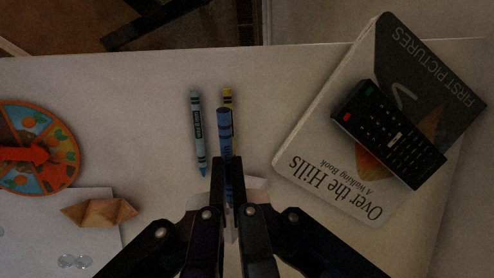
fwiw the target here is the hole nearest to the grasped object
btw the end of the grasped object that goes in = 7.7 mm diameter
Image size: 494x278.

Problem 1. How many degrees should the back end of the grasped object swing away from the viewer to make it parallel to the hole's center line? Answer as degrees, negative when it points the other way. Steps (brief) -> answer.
If it were straight, the grasped object would be seen about 55° from end-on
It's seen about 36° from end-on
Its back end leans 55 - 36 = 19° toward the viewer, so its leading end points away from the viewer
Answer: 19
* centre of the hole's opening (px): (225, 211)
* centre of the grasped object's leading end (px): (231, 207)
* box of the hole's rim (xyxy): [219, 208, 231, 215]
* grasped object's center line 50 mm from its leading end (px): (227, 160)
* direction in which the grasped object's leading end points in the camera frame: [0.01, 0.82, 0.57]
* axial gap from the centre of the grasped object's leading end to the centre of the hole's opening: 2.8 mm
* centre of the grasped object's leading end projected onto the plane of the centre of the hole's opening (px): (231, 210)
